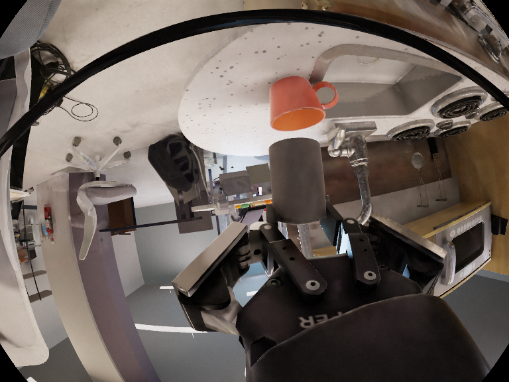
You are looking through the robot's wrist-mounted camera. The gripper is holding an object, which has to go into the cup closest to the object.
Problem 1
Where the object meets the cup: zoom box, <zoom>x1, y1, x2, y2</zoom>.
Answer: <zoom>150, 60, 380, 290</zoom>
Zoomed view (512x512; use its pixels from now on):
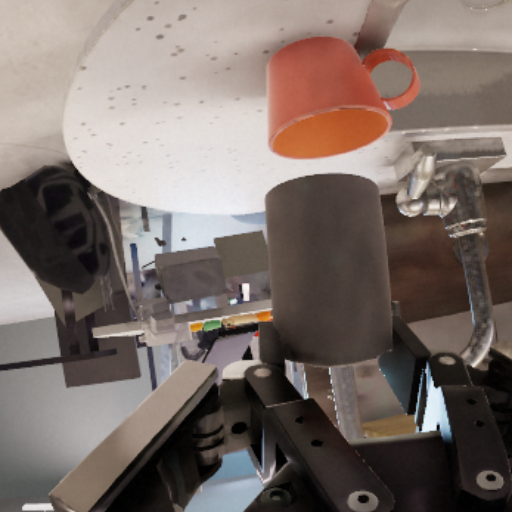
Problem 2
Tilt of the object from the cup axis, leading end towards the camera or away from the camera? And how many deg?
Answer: 5° away
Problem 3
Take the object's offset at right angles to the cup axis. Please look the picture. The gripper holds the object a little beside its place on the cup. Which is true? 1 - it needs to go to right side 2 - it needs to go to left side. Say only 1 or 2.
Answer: 1
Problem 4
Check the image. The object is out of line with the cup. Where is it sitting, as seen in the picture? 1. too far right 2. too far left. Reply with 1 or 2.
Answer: 2
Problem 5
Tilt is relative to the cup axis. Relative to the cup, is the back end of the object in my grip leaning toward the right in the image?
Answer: No
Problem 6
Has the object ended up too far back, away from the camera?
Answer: No
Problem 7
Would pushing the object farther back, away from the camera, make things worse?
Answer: No
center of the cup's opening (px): (331,136)
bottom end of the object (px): (321,194)
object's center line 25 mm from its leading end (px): (328,259)
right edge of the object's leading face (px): (378,188)
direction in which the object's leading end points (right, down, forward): [-0.05, -0.99, 0.14]
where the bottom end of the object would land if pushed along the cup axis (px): (303,113)
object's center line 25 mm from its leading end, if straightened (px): (334,259)
